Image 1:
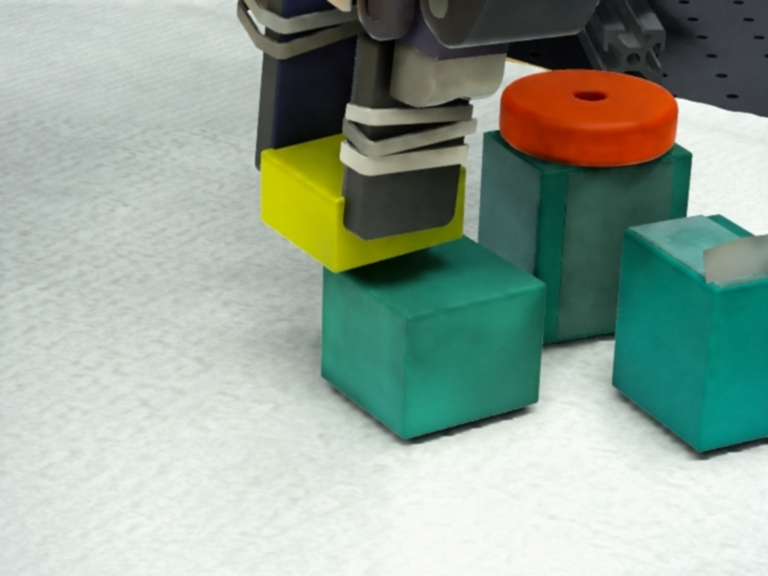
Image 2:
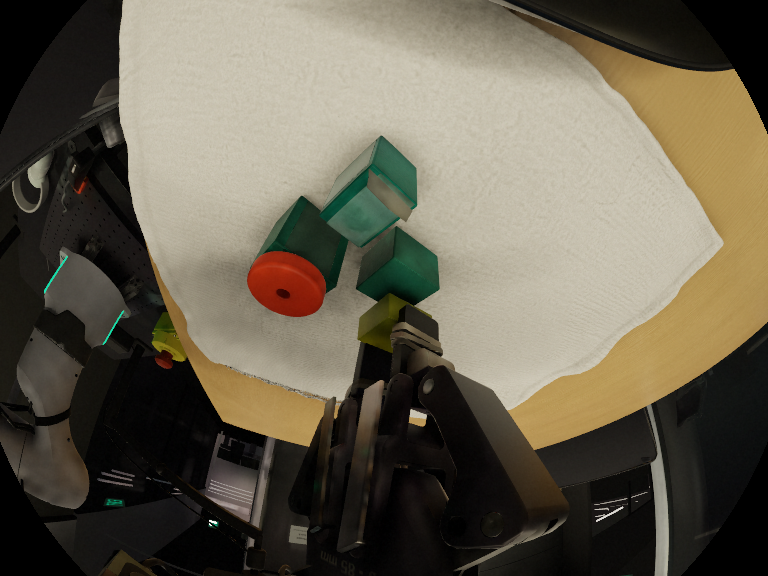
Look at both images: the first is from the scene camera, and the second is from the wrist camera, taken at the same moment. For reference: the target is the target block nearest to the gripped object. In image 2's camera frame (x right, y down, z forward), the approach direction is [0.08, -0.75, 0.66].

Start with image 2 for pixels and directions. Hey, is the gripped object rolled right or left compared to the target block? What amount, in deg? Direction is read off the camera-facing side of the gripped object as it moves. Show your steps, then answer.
Across its leading end, its midline runs from [373, 305] to [415, 326]
Matched to the target block, that would run from [373, 304] to [415, 326]
So it's rolled about 2° left
Final answer: 2° left
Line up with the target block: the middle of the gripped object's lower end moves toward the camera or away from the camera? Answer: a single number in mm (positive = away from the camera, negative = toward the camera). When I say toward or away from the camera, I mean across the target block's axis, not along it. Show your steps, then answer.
Image 2: leading end at [395, 316], target block at [397, 289]
Image 1: leading end at [361, 230], target block at [433, 270]
Let g be the gap along the axis, d the offset away from image 2's camera, and s the offset to the right in image 2
s ≈ 0.1 mm
In image 2 it looks 14.2 mm out along the axis: 0.75 g + 0.66 d = 14.2
In image 1 it looks -14.2 mm across the axis (right is positive): -0.96 d - 0.29 s = -14.2
Solving: g = 5.9 mm, d = 14.8 mm
Final answer: -14.8
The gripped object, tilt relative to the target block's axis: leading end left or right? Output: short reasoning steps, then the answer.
Leading end at [395, 316]
10 mm back along its center line: [395, 331]
If it were straight, that would be at [394, 331]
The difference has a component of 1.1 px right
At about 1.94 px/mm, that's 1.1 / 1.94 = 0.6 mm
Its rear end leans asin(0.6 / 10) = 3° that way, so its leading end points left
Final answer: Left
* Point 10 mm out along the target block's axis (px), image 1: [435, 221]
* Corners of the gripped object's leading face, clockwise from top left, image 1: [258, 221], [386, 188], [464, 238], [333, 275]
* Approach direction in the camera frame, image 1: [-0.03, 0.91, 0.40]
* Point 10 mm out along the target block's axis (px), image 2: [396, 305]
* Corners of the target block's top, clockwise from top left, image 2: [354, 289], [393, 257], [440, 289], [400, 315]
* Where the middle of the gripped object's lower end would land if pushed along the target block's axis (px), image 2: [396, 307]
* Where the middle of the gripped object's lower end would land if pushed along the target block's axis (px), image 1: [360, 258]
